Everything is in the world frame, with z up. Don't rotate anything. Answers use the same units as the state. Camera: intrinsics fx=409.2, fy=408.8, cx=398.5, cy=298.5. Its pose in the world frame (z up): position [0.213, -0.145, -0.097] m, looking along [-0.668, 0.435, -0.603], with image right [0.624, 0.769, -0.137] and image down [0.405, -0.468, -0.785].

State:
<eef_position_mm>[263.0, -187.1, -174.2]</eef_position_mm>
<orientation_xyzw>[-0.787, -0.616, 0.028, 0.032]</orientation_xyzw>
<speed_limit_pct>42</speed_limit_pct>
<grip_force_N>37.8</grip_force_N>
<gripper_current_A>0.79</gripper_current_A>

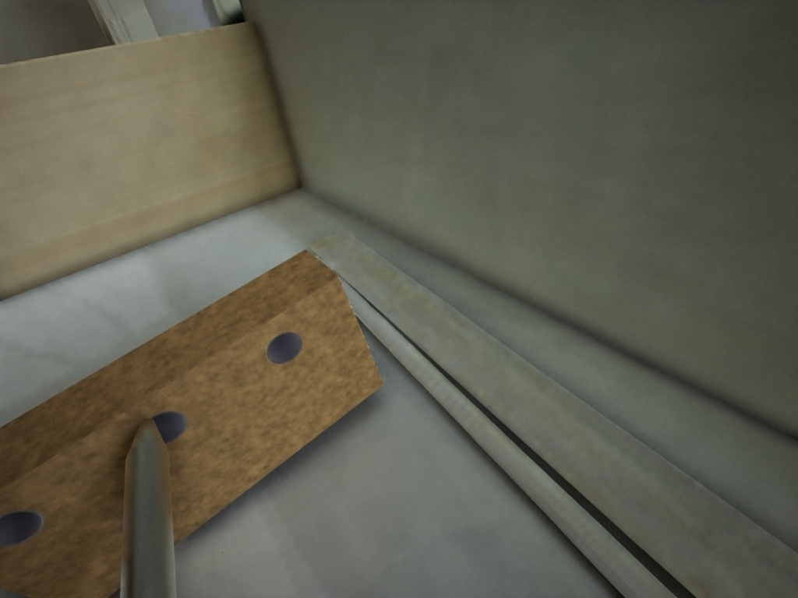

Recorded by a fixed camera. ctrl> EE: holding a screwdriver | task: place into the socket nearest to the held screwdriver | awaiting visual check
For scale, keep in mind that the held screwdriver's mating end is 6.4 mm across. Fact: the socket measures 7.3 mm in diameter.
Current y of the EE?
-187.1
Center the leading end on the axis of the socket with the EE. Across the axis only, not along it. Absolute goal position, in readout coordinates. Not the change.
[263.1, -185.9, -178.7]
